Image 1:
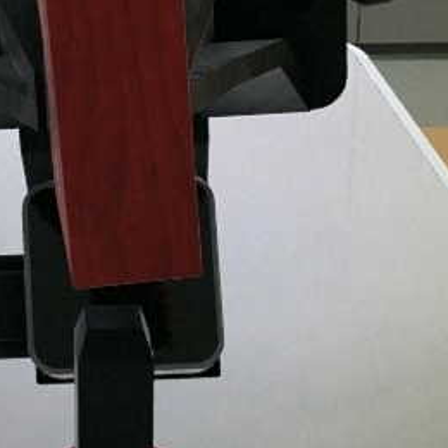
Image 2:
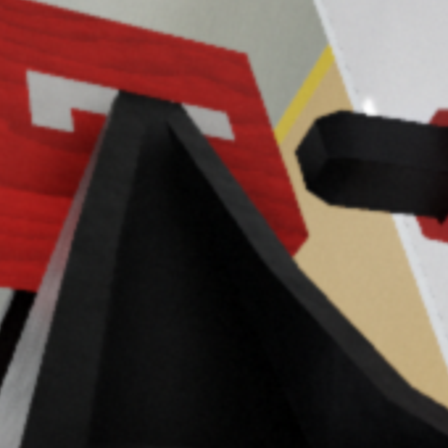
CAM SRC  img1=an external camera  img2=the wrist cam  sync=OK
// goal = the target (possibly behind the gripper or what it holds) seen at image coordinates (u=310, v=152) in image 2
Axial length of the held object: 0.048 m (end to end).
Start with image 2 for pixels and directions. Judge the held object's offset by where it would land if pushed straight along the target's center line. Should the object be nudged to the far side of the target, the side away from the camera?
Yes

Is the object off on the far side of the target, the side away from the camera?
No

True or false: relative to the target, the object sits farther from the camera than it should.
False

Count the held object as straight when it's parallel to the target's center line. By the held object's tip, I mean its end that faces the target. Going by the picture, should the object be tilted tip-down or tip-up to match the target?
tip-up

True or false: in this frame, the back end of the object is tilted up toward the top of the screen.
True

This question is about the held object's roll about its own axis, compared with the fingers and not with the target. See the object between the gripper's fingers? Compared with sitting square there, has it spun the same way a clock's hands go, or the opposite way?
It has spun the opposite way to a clock's hands, by 5°.

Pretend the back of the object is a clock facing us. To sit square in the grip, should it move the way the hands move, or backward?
It should move the way the hands move, 5°.

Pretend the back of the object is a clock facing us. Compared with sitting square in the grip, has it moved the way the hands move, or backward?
It has moved backward, 5°.

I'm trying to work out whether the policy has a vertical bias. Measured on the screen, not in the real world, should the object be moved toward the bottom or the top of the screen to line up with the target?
Top

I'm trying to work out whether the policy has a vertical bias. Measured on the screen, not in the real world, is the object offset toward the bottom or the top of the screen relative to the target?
Bottom

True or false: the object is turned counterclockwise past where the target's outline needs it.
True

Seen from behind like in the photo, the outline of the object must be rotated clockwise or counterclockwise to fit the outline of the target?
clockwise

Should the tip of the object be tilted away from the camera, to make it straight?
No
